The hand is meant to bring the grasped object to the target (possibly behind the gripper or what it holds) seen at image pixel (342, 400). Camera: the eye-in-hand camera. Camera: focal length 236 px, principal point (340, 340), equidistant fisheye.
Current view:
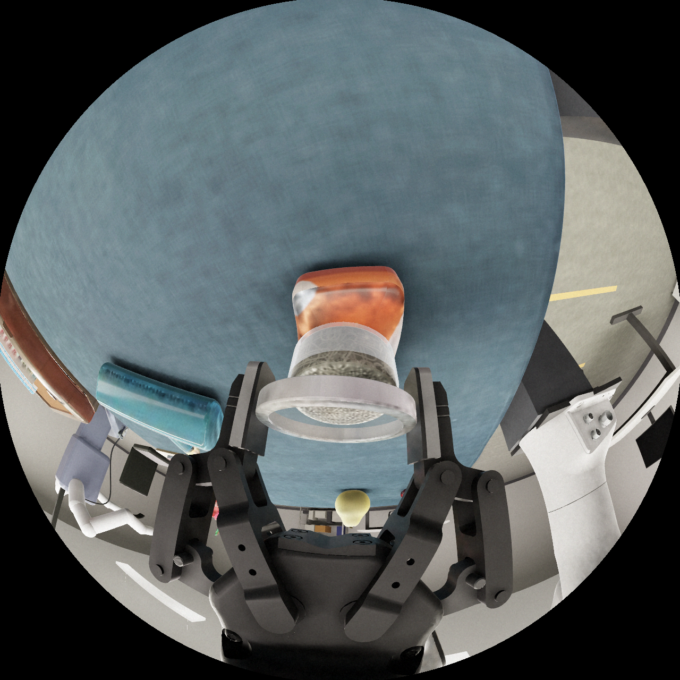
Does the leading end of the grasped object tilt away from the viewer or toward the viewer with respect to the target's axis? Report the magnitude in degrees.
13° toward

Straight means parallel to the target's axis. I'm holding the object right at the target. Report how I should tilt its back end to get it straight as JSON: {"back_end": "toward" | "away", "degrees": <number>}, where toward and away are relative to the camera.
{"back_end": "toward", "degrees": 13}

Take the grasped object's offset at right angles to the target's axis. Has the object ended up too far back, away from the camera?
No

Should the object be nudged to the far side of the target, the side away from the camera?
Yes
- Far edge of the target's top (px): (340, 426)
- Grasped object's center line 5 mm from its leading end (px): (335, 421)
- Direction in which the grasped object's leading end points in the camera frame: [0.05, -0.81, 0.58]
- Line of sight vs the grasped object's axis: 72°
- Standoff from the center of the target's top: 17.2 mm
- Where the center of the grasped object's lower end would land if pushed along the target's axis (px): (338, 377)
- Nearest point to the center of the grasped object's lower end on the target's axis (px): (340, 430)
